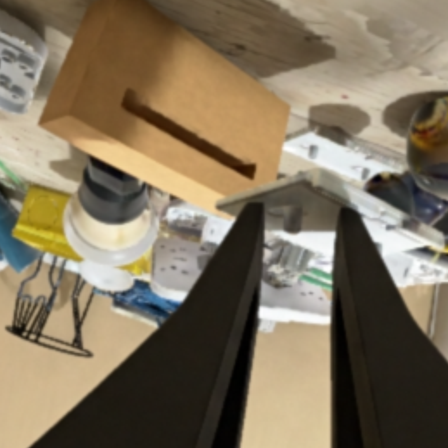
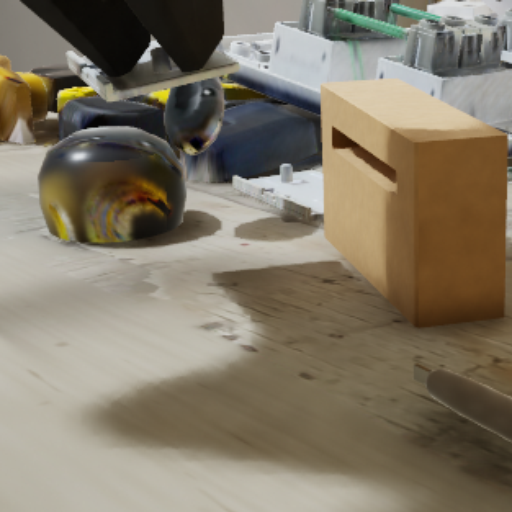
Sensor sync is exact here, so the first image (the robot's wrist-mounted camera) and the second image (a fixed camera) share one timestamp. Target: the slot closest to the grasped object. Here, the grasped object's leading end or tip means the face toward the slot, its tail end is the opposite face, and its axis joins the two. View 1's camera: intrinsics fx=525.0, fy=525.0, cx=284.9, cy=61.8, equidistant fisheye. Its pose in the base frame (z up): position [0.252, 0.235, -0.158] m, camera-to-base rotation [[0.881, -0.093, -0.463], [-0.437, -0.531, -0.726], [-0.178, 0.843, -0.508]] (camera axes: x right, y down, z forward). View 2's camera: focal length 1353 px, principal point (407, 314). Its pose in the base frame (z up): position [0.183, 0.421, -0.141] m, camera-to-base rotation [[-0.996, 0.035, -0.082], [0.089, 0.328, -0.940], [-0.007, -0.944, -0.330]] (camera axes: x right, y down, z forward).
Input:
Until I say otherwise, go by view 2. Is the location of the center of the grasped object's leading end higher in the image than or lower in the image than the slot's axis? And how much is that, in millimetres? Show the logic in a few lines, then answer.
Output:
Leading end at (212, 50), slot at (362, 159)
Gap along the axis ≈ 29.3 mm
Pushed straight in, it lands at (346, 43)
Its miss has a component of 116.2 px up in the image
Scale that way ≈ 4.71 px/mm
Offset = 116.2 / 4.71 = 24.7 mm
Final answer: Higher, 24.7 mm
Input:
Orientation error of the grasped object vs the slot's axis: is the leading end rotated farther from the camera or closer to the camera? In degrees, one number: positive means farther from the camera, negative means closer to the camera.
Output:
2
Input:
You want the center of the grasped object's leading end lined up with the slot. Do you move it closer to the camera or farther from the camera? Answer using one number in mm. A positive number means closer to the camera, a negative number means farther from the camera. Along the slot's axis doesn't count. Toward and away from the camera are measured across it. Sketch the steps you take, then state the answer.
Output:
View 2: leading end at (212, 50), slot at (362, 159)
View 1: leading end at (288, 236), slot at (195, 138)
Let g be the gap along the axis, d the offset away from view 2's camera, and s the offset downward in view 2
s ≈ -24.7 mm
In view 2 it looks 29.3 mm out along the axis: 0.96 g + 0.28 d + 0.01 s = 29.3
In view 1 it looks 15.8 mm out along the axis: 0.64 g + 0.71 d + 0.28 s = 15.8
Solving: g = 29.1 mm, d = 5.8 mm
Final answer: 5.8
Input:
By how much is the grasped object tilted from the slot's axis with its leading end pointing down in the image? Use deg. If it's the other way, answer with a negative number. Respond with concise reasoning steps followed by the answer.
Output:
Leading end at (212, 50)
20 mm back along its center line: (118, 71)
If it were straight, that would be at (115, 56)
The difference has a component of 15.8 px down in the image
At about 4.99 px/mm, that's 15.8 / 4.99 = 3.2 mm
Its tail end leans asin(3.2 / 20) = 9° that way, so its leading end points up in the image
Final answer: -9
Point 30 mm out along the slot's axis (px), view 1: (281, 122)
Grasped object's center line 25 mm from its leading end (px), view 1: (384, 213)
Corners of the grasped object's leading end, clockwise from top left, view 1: (215, 201), (346, 255), (346, 262), (214, 209)
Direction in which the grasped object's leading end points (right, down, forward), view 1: [-0.73, 0.37, 0.58]
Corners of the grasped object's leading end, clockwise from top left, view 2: (186, 33), (239, 61), (241, 70), (188, 41)
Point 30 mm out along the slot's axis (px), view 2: (223, 170)
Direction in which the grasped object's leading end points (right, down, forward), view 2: [0.91, -0.27, 0.31]
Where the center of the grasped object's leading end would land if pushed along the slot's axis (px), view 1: (202, 235)
